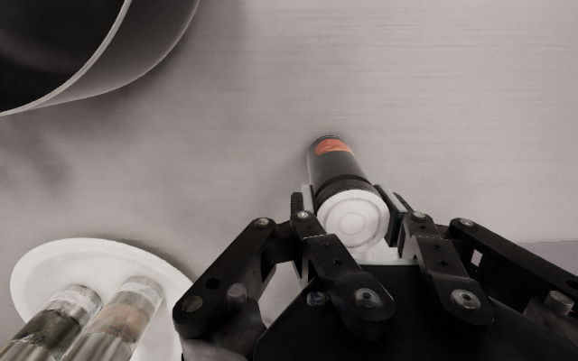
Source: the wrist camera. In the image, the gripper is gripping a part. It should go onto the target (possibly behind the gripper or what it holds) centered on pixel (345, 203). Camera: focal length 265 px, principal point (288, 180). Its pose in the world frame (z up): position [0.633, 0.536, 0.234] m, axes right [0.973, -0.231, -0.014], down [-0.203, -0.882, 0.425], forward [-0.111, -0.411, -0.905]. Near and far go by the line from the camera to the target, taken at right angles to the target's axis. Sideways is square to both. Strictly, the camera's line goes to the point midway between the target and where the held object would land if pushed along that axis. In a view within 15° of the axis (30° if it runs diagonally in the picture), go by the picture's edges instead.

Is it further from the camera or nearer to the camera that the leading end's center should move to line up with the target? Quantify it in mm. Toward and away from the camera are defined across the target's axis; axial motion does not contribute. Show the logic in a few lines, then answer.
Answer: Leading end at (347, 211), target at (345, 203)
Gap along the axis ≈ 13.9 mm
Pushed straight on, it lands at (342, 199)
Its miss has a component of 4.9 px nearer to the camera
Scale that way ≈ 1.39 px/mm
Offset = 4.9 / 1.39 = 3.5 mm
Answer: 3.5 mm further
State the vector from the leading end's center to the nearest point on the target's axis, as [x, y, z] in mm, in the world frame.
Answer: [0.9, -3.5, 0.0]
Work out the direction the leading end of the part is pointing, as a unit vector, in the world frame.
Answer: [-0.02, 0.00, -1.00]
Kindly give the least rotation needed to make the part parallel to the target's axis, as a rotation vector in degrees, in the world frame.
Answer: [0, -1, 0]
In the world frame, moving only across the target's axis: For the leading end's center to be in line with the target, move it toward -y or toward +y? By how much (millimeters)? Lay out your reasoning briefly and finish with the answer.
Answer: Move to the right ≈ 0.4 mm, along [0.99, 0.14, 0.00]
Move further from the camera ≈ 3.6 mm, along [0.14, -0.99, 0.00]
y: 0.4 × 0.14 + 3.6 × -0.99 = -3.5 mm
Answer: 3.5 mm -y
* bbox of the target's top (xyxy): [313, 174, 377, 230]
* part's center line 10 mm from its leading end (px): (350, 221)
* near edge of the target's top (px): (335, 176)
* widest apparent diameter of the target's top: 65 px
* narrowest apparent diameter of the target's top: 55 px
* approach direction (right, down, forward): [0.01, -0.43, 0.91]
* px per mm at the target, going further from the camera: 1.4
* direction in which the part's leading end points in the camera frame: [0.00, -0.43, 0.91]
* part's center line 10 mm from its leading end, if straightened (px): (350, 221)
